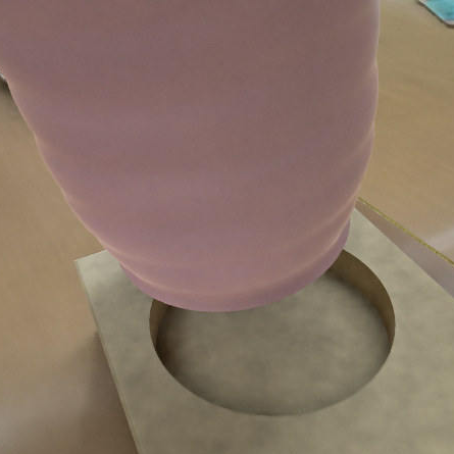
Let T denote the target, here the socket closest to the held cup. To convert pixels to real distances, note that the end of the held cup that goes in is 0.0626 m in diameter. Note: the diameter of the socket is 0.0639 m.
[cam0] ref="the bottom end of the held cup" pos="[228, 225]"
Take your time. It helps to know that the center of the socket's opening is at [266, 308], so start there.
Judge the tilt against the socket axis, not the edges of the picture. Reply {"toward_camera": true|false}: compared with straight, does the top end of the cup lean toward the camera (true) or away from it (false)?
{"toward_camera": true}
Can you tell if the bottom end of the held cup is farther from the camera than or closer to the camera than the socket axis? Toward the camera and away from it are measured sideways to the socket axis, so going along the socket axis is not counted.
farther
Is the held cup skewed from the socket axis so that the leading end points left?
no
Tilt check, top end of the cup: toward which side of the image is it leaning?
Left
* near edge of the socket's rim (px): [276, 416]
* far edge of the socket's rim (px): [259, 231]
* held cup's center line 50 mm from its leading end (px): [195, 39]
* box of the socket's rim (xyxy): [149, 231, 395, 415]
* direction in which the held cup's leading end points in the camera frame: [0.21, 0.71, 0.67]
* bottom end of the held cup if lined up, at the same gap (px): [265, 250]
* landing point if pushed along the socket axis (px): [233, 282]
